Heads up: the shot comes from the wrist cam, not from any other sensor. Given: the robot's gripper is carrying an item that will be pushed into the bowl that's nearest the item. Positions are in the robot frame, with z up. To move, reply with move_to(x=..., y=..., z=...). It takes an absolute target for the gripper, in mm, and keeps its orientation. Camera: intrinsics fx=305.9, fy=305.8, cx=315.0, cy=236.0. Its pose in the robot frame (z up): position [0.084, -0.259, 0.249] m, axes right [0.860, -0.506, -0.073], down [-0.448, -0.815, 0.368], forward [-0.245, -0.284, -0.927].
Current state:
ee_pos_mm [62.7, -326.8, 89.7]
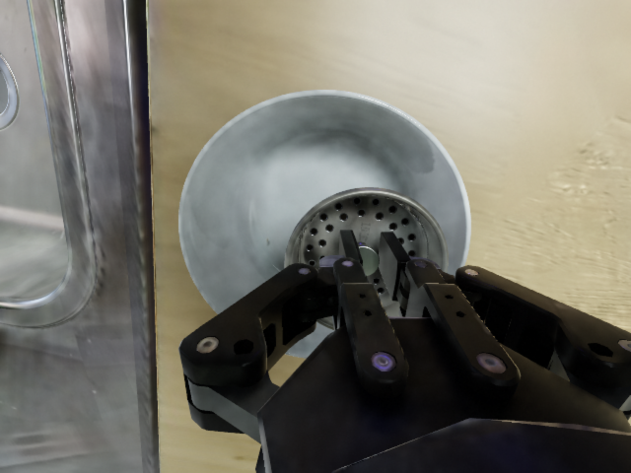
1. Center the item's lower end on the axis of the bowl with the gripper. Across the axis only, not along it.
move_to(x=39.6, y=-319.2, z=89.7)
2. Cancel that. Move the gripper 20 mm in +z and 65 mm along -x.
move_to(x=-2.3, y=-326.8, z=109.7)
